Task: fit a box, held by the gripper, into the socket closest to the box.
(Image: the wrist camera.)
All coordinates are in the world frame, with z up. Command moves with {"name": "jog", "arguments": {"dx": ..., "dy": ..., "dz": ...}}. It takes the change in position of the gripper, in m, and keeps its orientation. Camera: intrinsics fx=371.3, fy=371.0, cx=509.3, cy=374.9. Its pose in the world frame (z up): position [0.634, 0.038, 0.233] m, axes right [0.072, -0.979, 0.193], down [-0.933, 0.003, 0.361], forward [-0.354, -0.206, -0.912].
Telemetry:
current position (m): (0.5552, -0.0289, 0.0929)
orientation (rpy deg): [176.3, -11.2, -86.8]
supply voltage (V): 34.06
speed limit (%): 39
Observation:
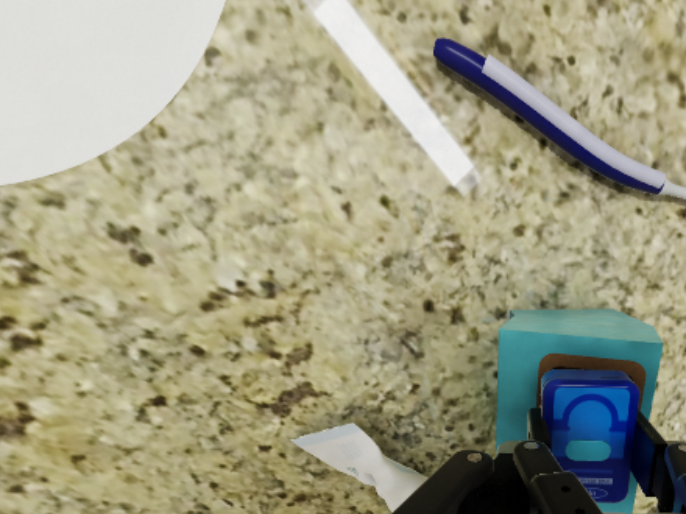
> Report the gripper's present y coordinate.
-0.0289 m

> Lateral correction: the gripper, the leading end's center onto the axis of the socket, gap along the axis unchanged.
{"name": "jog", "arguments": {"dx": -0.0026, "dy": -0.0014, "dz": 0.0006}}
